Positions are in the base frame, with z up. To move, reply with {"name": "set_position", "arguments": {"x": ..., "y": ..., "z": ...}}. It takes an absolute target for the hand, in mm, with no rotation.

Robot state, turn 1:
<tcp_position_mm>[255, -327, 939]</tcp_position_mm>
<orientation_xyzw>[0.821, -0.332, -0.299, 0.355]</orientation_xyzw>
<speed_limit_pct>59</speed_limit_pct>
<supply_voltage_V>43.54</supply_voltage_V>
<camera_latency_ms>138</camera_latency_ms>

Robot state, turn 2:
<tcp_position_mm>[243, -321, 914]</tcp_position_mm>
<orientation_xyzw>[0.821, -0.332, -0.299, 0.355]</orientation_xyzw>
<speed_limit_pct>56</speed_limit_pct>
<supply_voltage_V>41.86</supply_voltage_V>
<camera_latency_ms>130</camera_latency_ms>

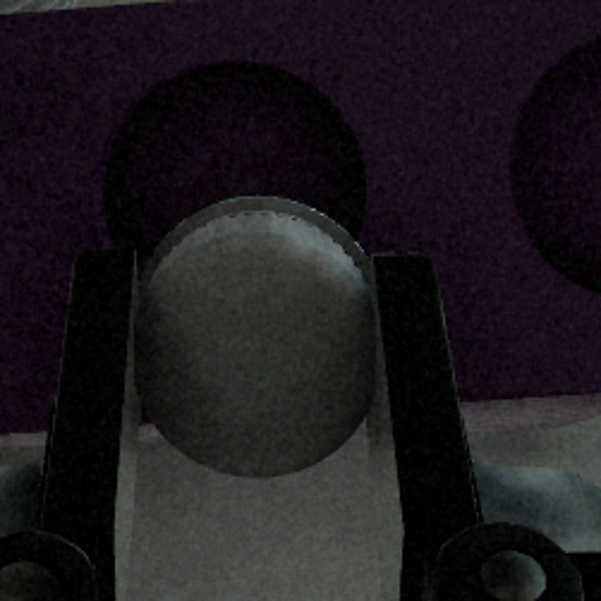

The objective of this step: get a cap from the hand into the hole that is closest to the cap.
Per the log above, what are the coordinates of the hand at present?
[243, -321, 914]
